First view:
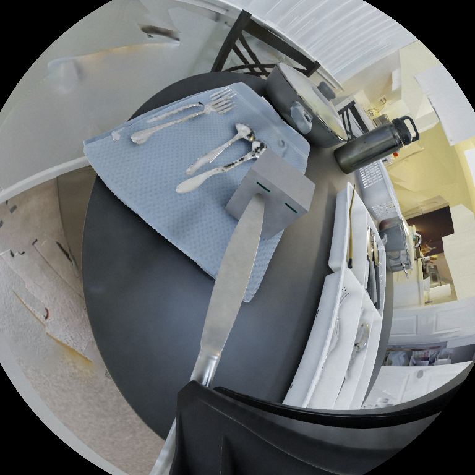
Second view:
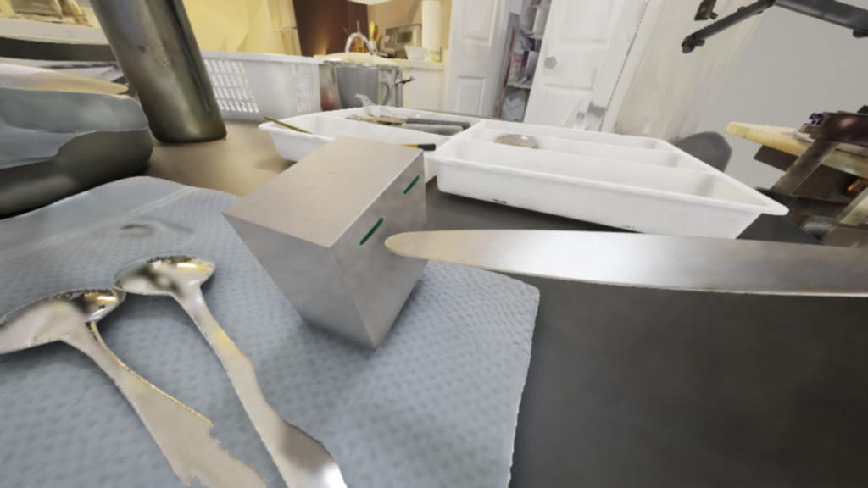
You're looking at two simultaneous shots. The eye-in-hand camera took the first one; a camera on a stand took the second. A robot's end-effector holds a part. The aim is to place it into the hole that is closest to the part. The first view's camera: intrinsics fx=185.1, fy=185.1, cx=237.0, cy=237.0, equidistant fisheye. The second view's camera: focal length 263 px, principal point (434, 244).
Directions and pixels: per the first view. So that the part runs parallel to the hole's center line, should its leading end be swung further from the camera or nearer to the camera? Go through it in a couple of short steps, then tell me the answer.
If it were straight, the part would be seen about 44° from end-on
It's seen about 36° from end-on
Its rear end leans 44 - 36 = 8° nearer to the camera, so its leading end points further from the camera
Answer: Nearer

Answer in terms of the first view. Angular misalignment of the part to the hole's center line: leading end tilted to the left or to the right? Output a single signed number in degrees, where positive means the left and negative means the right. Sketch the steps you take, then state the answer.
Leading end at (260, 193)
50 mm back along its center line: (245, 242)
If it were straight, that would be at (231, 242)
The difference has a component of 11.9 px to the right
At about 1.65 px/mm, that's 11.9 / 1.65 = 7.2 mm
Its rear end leans asin(7.2 / 50) = 8° that way, so its leading end points to the left
Answer: +8

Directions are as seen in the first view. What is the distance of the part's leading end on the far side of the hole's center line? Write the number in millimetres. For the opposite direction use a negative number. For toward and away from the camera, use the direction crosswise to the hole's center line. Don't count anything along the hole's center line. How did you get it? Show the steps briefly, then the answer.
The first view: leading end at (260, 193), hole at (263, 187)
The second view: leading end at (384, 242), hole at (372, 231)
Let g be the gap along the axis, d the offset away from the first view's camera, and s the offset to the right in the first view
s ≈ 0.9 mm
In the first view it looks 5.7 mm out along the axis: 0.66 g + 0.75 d = 5.7
In the second view it looks 2.2 mm across the axis (down is positive): 0.56 d - 0.83 s = 2.2
Solving: g = 2.7 mm, d = 5.3 mm
Answer: +5.3
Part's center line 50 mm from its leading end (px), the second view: (555, 253)
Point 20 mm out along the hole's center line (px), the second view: (432, 249)
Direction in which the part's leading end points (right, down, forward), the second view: [-0.95, -0.06, 0.32]
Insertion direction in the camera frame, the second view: [-0.92, -0.26, 0.29]
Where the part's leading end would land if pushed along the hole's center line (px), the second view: (377, 240)
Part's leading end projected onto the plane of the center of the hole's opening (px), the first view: (261, 191)

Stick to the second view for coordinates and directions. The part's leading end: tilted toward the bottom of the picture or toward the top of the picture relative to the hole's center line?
Down

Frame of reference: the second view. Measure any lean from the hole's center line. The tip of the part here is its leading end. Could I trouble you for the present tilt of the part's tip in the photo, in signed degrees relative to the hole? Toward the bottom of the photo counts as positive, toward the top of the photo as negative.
+12°

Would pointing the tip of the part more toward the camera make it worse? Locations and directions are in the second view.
No
